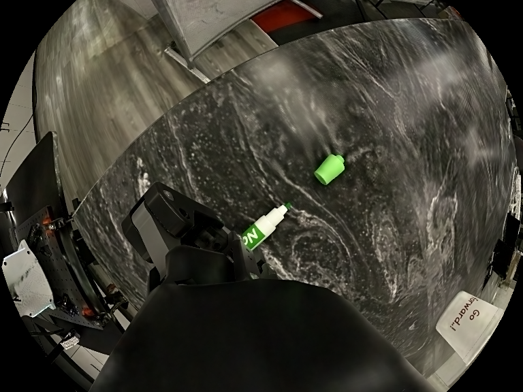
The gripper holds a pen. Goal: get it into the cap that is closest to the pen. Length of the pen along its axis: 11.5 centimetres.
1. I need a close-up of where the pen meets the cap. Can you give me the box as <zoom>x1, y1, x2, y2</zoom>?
<zoom>240, 150, 340, 250</zoom>
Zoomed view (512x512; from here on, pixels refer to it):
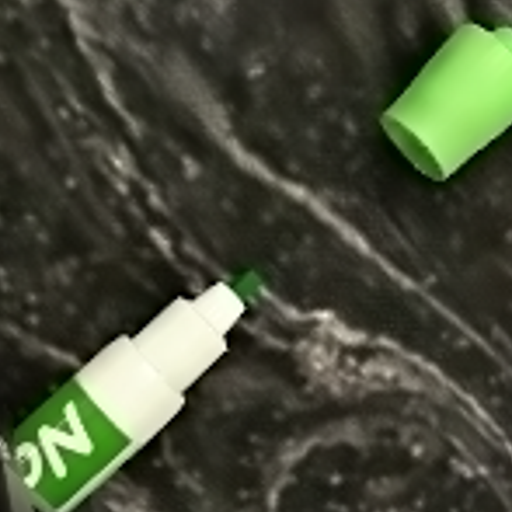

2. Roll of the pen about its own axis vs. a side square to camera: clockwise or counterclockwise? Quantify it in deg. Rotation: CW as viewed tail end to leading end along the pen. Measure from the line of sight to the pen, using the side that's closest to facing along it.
Can't tell exactly from this view: probably between 36 deg clockwise and 3 deg counterclockwise. A closer look or another angle would help.

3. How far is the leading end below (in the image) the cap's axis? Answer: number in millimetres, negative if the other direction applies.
-2.8

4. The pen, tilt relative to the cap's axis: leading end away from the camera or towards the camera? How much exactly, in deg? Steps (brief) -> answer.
If it were straight, the pen would be seen about 87° from end-on
It's seen about 83° from end-on
Its tail end leans 87 - 83 = 4° towards the camera, so its leading end points away from the camera
=> Away, 4 deg
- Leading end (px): (255, 275)
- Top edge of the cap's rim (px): (386, 122)
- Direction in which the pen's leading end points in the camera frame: [0.73, -0.68, 0.04]
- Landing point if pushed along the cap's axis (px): (399, 138)
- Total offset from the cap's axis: 3.1 mm
